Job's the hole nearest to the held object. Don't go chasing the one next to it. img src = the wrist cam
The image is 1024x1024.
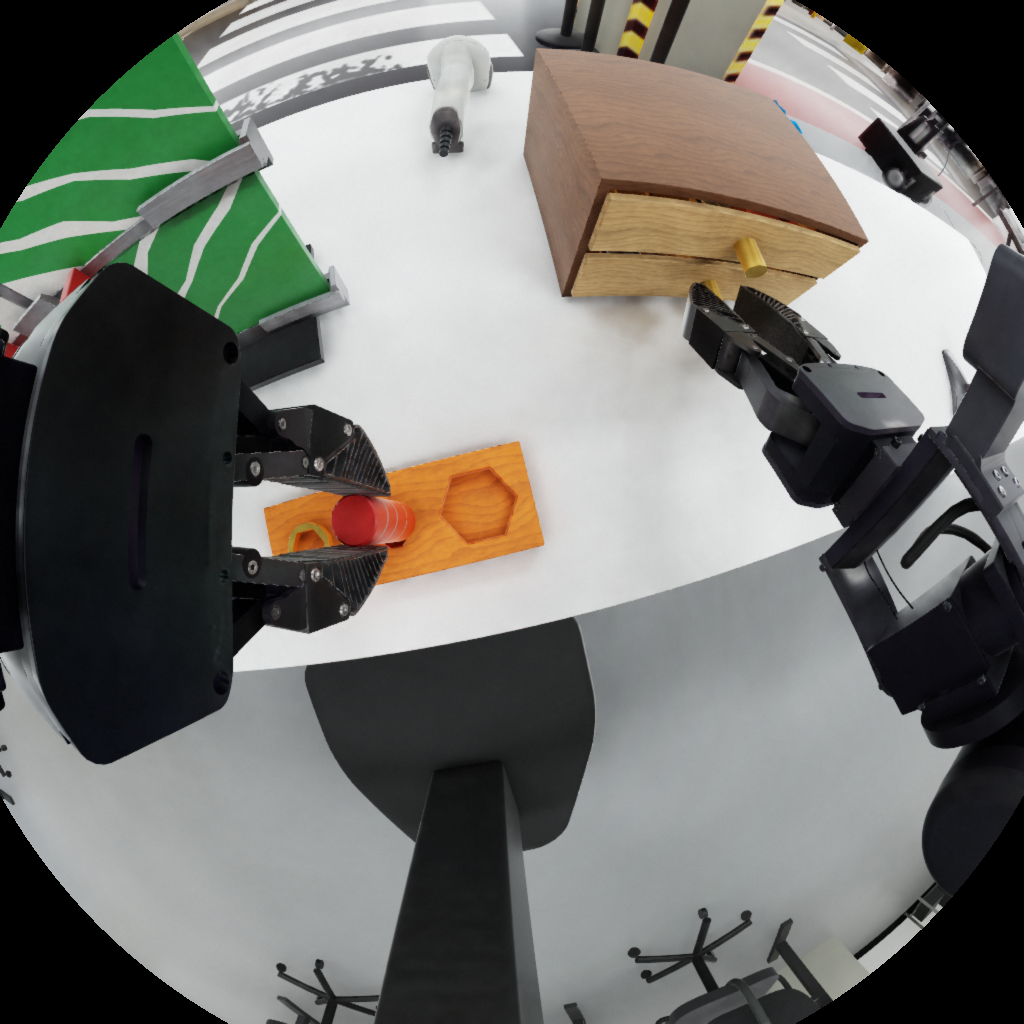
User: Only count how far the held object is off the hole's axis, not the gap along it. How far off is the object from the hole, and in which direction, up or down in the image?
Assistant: 3.5 mm up
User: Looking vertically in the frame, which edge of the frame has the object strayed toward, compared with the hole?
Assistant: The top edge
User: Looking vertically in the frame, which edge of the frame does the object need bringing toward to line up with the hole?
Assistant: The bottom edge
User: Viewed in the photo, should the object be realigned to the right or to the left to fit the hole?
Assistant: Left
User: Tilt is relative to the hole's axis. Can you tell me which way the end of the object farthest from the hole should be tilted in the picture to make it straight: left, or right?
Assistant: Right
